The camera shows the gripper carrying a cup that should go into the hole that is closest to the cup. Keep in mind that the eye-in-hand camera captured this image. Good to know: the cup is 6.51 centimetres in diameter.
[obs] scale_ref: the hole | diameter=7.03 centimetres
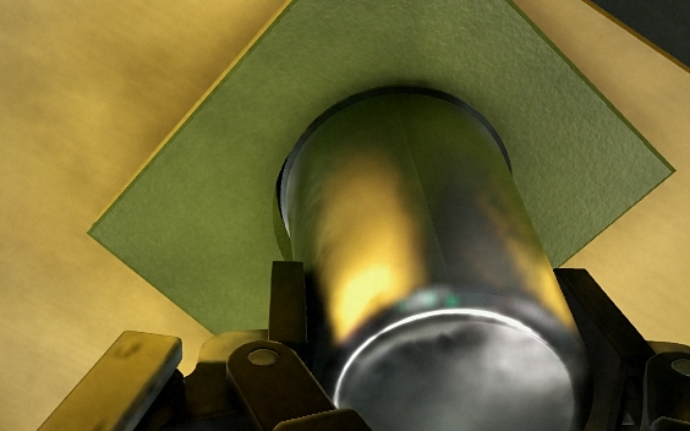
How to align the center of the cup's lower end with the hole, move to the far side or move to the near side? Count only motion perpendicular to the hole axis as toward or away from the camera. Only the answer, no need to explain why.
Far side

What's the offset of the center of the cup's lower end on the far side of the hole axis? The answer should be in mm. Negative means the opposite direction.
-6.7

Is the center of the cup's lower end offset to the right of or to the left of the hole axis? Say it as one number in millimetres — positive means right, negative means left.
2.0

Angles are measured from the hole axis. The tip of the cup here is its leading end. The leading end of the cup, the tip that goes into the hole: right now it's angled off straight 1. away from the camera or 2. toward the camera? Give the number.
2

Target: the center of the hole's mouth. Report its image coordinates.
[392, 213]

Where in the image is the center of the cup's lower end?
[395, 195]

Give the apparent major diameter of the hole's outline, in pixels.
244 px

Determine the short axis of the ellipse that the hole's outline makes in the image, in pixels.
222 px

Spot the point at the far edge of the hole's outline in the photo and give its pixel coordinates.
[417, 316]

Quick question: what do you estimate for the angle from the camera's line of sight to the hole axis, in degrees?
22°

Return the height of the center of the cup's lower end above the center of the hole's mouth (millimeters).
3.6 mm

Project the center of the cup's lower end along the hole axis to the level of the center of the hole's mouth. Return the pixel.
[393, 191]

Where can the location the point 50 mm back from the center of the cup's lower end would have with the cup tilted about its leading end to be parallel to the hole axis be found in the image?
[415, 273]

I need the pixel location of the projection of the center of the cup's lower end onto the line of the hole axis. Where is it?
[393, 218]
